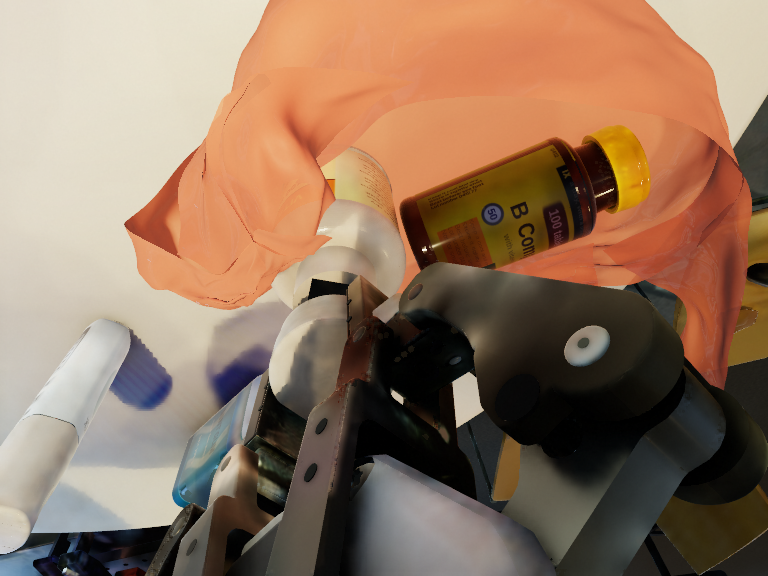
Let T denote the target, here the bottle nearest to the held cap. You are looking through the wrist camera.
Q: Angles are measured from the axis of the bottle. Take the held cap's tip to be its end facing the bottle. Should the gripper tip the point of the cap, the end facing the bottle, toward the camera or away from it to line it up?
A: Toward the camera

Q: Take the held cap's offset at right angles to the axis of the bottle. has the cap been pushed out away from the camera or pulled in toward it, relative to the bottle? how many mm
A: pushed out away from the camera, 7.2 mm
